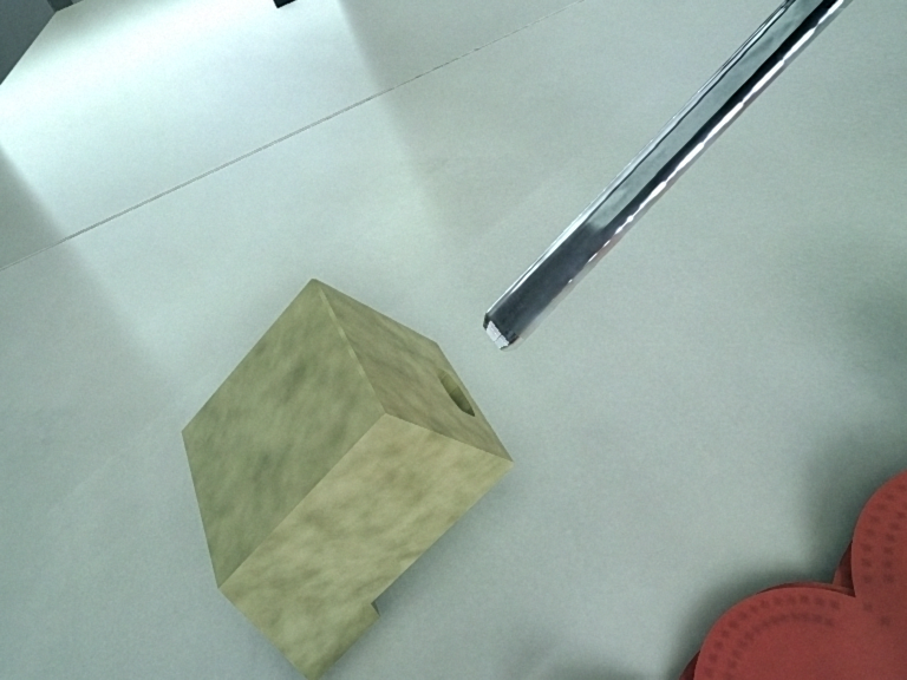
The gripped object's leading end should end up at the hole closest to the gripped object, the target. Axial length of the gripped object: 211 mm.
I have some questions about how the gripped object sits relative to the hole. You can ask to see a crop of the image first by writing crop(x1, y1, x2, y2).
crop(380, 140, 700, 460)
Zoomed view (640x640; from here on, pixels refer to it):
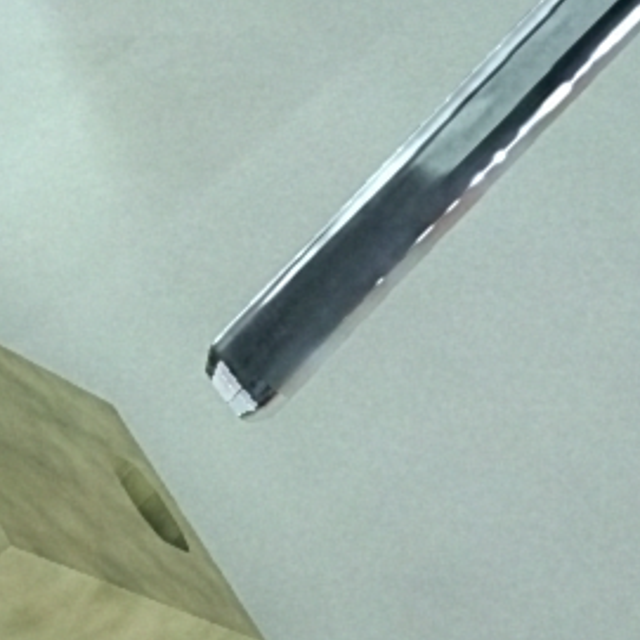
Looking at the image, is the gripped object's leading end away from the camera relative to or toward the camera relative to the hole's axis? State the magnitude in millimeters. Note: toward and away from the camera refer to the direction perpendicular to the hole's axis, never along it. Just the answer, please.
0.8 mm toward
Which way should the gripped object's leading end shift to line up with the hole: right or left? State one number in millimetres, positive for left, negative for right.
-1.7
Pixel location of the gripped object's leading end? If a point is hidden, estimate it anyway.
[226, 395]
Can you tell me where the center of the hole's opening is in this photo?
[147, 500]
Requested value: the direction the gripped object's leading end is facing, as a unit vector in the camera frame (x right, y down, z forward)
[-0.67, 0.70, 0.25]
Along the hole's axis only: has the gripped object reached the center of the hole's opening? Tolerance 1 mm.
No
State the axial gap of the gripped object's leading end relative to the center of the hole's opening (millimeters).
13.8
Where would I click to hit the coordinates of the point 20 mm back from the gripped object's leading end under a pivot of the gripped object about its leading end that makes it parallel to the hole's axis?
[367, 249]
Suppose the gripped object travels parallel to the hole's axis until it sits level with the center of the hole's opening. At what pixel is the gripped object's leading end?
[134, 491]
